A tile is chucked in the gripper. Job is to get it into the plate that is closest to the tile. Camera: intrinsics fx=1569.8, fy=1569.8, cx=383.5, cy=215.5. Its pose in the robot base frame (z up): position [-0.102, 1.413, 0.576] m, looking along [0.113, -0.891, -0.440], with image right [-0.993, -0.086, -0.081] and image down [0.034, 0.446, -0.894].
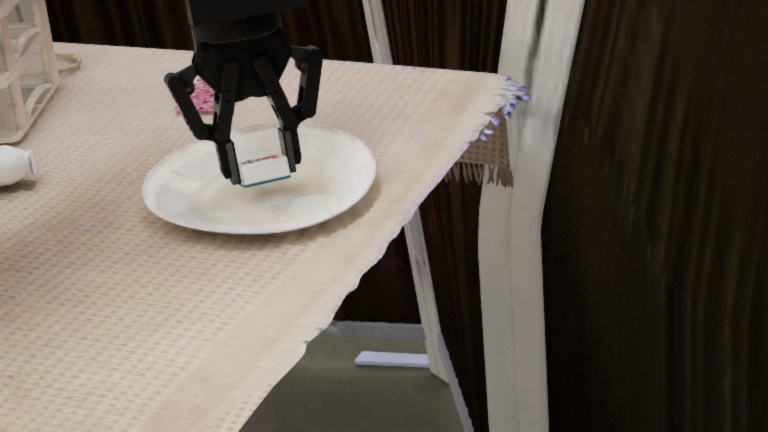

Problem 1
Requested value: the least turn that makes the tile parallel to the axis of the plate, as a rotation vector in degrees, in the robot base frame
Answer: [-15, -8, 0]
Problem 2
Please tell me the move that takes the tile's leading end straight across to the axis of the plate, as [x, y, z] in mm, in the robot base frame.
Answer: [1.9, 0.0, 0.0]
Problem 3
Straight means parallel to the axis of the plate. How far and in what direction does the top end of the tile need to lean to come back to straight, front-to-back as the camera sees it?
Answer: 17° toward the camera
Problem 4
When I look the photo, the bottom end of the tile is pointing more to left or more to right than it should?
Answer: right
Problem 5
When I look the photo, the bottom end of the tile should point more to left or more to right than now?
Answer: left
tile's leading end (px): (264, 181)
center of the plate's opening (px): (262, 186)
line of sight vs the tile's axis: 82°
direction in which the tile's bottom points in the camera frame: [0.19, 0.97, 0.17]
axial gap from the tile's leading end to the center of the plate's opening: 5.3 mm
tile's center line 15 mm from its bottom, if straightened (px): (262, 165)
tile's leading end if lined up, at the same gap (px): (262, 181)
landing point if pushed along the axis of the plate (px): (264, 186)
